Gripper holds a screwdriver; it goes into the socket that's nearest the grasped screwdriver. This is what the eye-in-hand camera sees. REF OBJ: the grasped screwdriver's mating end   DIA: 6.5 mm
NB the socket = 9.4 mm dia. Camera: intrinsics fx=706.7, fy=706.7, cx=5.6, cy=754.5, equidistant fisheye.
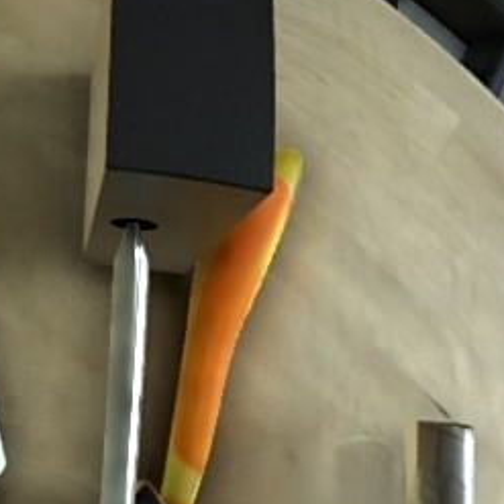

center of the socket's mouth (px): (134, 224)
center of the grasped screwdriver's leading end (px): (133, 223)
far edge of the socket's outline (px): (134, 230)
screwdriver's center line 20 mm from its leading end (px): (129, 322)
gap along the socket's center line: 3 mm
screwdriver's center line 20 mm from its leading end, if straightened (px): (127, 322)
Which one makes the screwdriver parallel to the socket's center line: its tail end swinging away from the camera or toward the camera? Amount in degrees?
1 deg toward
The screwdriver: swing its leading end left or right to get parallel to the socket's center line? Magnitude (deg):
1 deg right
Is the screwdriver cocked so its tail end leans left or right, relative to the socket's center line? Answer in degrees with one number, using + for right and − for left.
1
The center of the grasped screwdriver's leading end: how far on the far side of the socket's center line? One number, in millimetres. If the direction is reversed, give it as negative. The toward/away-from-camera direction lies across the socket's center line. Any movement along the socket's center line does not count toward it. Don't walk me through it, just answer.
-10
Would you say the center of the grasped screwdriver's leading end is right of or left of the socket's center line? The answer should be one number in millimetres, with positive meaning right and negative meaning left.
0
